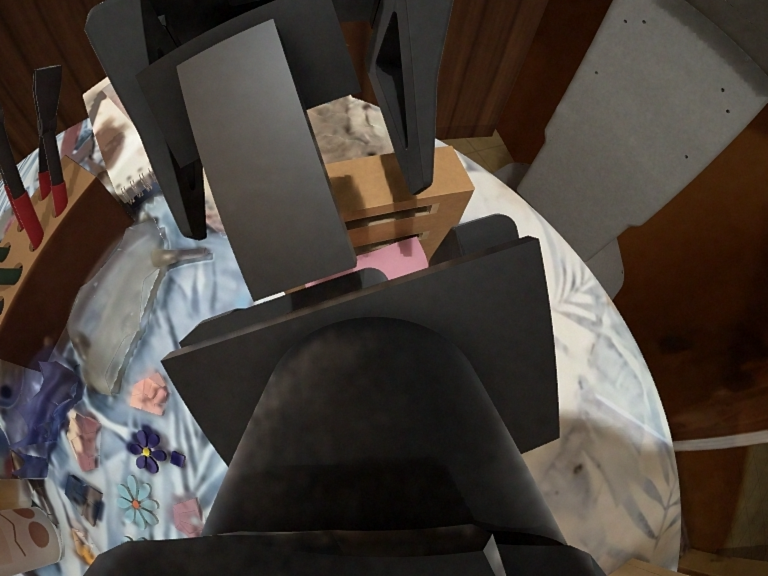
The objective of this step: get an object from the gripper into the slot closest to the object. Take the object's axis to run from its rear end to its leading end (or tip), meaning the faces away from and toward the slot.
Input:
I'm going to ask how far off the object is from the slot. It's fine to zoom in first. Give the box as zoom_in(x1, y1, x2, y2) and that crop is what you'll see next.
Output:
zoom_in(220, 110, 450, 340)
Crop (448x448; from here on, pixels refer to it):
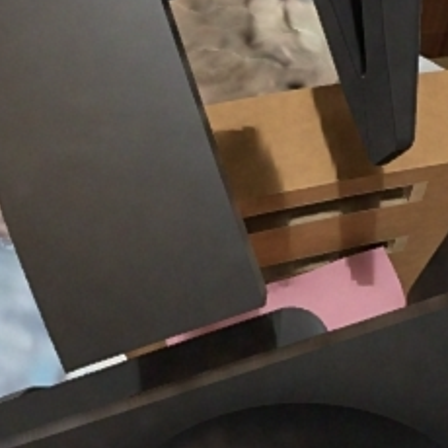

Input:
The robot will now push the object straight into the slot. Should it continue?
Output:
Not yet. Twist the object 13.7° clockwise, as seen from its rear end. Then push it straight in.

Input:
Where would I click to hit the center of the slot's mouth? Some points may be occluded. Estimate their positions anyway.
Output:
[273, 271]

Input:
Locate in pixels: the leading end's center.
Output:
[271, 284]

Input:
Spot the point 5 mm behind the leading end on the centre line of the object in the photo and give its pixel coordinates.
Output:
[275, 299]

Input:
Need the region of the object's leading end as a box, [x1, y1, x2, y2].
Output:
[161, 244, 383, 323]

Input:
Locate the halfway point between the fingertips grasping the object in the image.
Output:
[294, 364]

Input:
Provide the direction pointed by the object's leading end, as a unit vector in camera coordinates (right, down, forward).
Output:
[-0.27, -0.90, 0.34]

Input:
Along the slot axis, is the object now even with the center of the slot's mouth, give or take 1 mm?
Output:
no

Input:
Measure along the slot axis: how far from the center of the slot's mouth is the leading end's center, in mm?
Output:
3.0 mm

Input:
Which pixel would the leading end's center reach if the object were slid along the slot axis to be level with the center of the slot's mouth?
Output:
[268, 275]
